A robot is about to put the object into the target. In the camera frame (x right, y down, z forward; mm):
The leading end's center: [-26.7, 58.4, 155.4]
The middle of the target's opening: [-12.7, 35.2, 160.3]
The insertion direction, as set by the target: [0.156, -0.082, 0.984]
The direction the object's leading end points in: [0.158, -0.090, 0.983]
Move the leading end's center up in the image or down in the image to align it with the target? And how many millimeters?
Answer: Up, 23 mm

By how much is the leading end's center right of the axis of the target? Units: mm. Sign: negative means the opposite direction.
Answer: -13

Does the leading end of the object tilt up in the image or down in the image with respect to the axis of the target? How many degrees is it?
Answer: 0°
